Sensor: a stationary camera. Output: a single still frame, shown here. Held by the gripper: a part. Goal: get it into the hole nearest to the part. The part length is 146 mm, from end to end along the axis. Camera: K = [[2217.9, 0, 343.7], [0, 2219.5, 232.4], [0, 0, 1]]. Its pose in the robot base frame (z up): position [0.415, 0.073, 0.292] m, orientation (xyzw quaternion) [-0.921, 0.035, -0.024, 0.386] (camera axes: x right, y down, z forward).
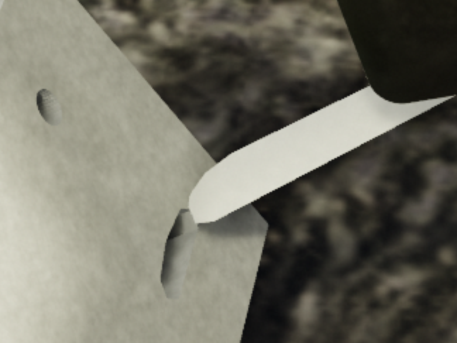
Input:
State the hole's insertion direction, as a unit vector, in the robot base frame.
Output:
[-0.80, 0.18, -0.57]
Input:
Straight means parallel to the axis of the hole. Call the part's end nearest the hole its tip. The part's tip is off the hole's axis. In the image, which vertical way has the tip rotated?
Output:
Down
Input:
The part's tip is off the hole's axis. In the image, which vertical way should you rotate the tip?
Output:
Up
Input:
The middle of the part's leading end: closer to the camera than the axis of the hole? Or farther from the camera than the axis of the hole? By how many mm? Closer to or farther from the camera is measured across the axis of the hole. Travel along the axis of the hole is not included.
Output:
7.1 mm farther
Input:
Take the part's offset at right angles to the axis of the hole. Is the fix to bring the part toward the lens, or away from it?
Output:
Toward the lens, 7.1 mm.
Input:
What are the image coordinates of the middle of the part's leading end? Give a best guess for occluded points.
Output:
[192, 202]
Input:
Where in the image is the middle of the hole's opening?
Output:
[177, 251]
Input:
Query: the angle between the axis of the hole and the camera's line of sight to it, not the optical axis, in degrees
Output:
58
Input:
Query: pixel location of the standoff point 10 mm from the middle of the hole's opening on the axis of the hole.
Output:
[241, 226]
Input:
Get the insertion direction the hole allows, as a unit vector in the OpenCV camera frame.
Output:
[-0.83, 0.31, 0.47]
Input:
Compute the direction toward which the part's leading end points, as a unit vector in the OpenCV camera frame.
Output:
[-0.78, 0.39, 0.49]
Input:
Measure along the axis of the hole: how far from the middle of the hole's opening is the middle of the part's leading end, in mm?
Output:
0.4 mm
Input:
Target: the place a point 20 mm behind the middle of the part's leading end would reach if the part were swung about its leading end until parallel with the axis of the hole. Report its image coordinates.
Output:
[319, 151]
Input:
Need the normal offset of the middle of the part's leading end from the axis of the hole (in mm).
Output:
8.8
